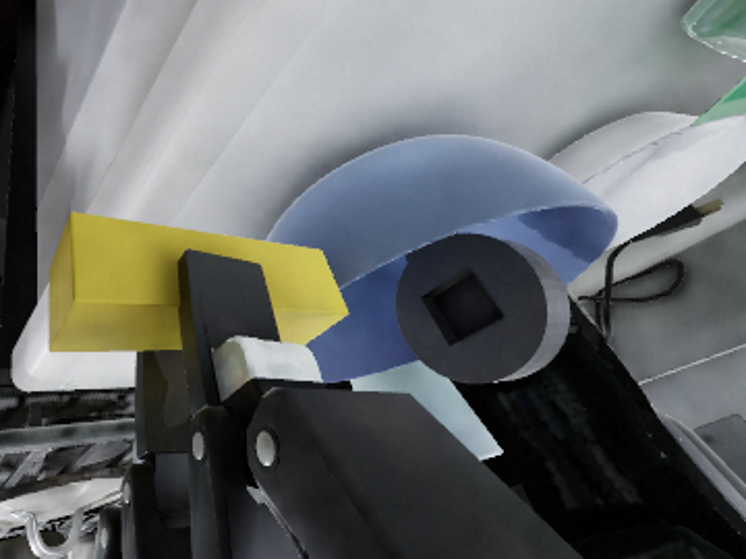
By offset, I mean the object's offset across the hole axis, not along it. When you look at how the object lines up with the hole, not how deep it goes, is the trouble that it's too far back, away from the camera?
No

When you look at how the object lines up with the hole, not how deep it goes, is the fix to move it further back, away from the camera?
Yes
